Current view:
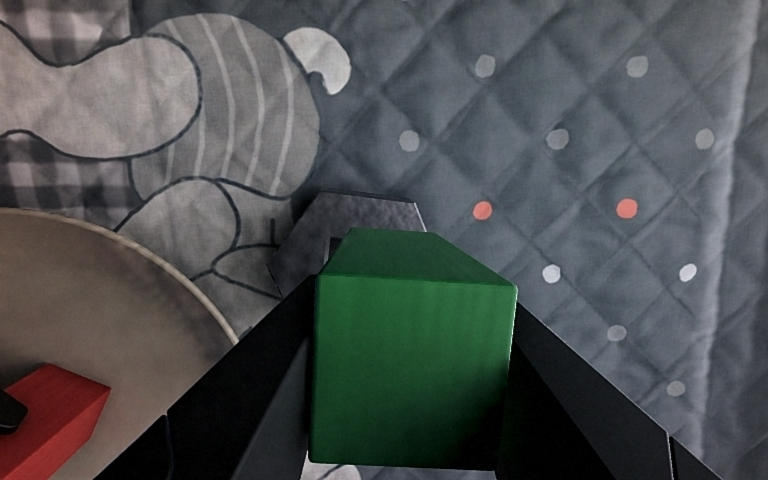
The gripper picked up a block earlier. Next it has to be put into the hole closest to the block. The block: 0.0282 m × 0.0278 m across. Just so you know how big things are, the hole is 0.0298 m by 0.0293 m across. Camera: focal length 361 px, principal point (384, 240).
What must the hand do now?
Swing the block's rear end 3 degrees down in the image, pivoting on its leading end. Twist it 3 degrees clockwise, as seen from its rear end. Move the block 11.7 mm left and 9.9 mm down in the image. Then guide it straight in.

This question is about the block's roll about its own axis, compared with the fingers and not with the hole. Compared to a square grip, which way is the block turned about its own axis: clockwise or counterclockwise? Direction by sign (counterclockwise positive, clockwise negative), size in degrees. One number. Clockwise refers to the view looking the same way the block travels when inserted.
-1

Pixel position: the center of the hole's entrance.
(358, 275)

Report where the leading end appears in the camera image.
(390, 272)

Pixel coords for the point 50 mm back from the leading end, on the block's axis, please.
(401, 330)

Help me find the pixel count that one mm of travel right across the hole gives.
2.4

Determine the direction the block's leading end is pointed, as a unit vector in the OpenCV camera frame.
[-0.02, -0.13, 0.99]

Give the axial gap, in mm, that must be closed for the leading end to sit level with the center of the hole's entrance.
31.7 mm

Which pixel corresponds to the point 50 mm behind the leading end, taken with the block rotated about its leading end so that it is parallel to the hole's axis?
(405, 343)

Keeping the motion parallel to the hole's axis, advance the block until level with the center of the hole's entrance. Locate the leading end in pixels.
(386, 252)
